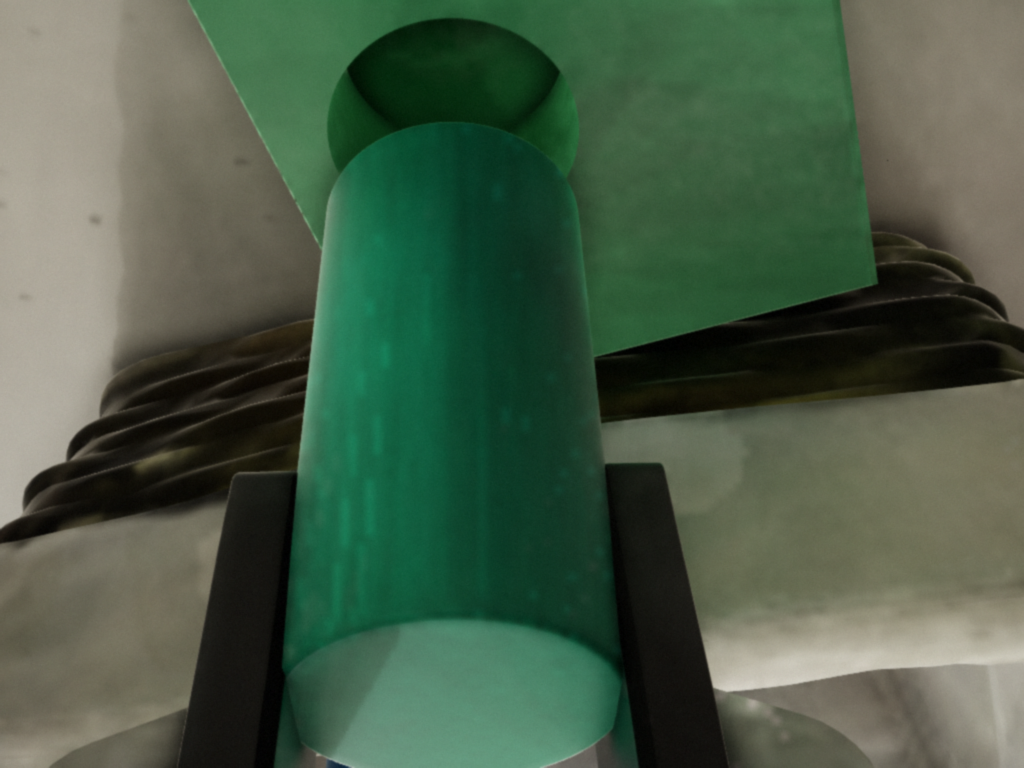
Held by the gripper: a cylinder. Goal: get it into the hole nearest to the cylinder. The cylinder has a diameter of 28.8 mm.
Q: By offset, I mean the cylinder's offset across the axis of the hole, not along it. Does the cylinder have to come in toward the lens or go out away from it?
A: in

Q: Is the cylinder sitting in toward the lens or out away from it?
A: out

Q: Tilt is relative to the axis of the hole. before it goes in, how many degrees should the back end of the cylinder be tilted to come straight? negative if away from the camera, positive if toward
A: +5°

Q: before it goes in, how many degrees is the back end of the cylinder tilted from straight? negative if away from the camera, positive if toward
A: -5°

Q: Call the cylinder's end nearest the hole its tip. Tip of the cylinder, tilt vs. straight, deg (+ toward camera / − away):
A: 5°
